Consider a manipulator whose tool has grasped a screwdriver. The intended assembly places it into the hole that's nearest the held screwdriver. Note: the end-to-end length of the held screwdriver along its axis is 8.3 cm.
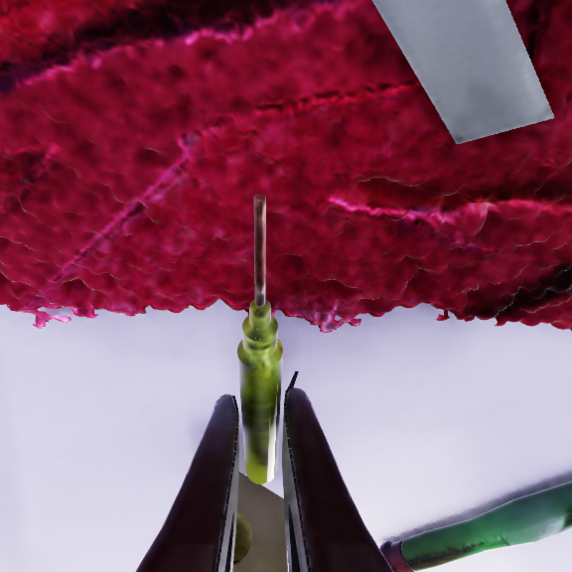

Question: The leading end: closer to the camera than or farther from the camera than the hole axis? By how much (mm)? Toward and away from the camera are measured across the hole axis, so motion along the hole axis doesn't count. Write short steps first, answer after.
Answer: Leading end at [261, 467], hole at [229, 537]
Gap along the axis ≈ 19.3 mm
Pushed straight in, it lands at [262, 501]
Its miss has a component of 30.5 px farther from the camera
Scale that way ≈ 4.38 px/mm
Offset = 30.5 / 4.38 = 7.0 mm
Answer: Farther, 7.0 mm

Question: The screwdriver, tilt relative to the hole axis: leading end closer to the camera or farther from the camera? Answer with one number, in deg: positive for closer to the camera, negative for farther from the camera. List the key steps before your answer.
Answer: Leading end at [261, 467]
50 mm back along its center line: [260, 340]
If it were straight, that would be at [257, 340]
The difference has a component of 0.2 px closer to the camera
At about 4.45 px/mm, that's 0.2 / 4.45 = 0.0 mm
Its back end leans asin(0.0 / 50) = 0° that way
Answer: 0

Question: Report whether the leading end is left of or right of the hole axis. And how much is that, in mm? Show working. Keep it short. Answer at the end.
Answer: Leading end at [261, 467], hole at [229, 537]
Gap along the axis ≈ 19.3 mm
Pushed straight in, it lands at [262, 501]
Its miss has a component of 35.9 px right
Scale that way ≈ 3.77 px/mm
Offset = 35.9 / 3.77 = 9.5 mm
Answer: Right, 9.5 mm
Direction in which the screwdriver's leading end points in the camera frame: [-0.01, 0.84, 0.55]
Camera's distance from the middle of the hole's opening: 14.5 cm
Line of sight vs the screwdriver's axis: 24 deg
